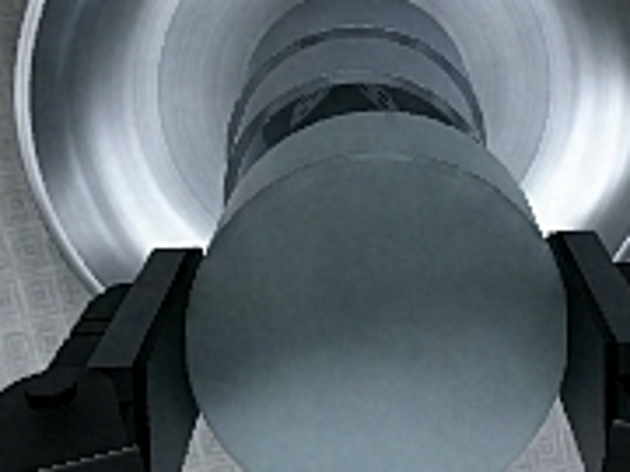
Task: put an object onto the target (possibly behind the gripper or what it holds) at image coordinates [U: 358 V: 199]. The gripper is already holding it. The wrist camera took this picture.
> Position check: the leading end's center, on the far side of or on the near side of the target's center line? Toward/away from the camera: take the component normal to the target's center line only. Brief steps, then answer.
Leading end at (378, 273), target at (358, 199)
Gap along the axis ≈ 14.4 mm
Pushed straight on, it lands at (375, 230)
Its miss has a component of 31.3 px to the far side
Scale that way ≈ 5.51 px/mm
Offset = 31.3 / 5.51 = 5.7 mm
Answer: far side

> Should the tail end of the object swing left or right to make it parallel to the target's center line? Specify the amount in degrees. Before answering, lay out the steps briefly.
Leading end at (378, 273)
20 mm back along its center line: (379, 333)
If it were straight, that would be at (382, 347)
The difference has a component of 2.8 px left
At about 7.42 px/mm, that's 2.8 / 7.42 = 0.4 mm
Its tail end leans asin(0.4 / 20) = 1° that way, so its leading end points right
Answer: right, 1°

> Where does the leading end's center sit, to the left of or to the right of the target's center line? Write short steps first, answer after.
Leading end at (378, 273), target at (358, 199)
Gap along the axis ≈ 14.4 mm
Pushed straight on, it lands at (375, 230)
Its miss has a component of 16.2 px right
Scale that way ≈ 5.96 px/mm
Offset = 16.2 / 5.96 = 2.7 mm
Answer: right

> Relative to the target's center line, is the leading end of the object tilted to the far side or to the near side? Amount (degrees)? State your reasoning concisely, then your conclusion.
If it were straight, the object would be seen about 29° from end-on
It's seen about 23° from end-on
Its tail end leans 29 - 23 = 6° to the near side, so its leading end points to the far side
Answer: far side, 6°
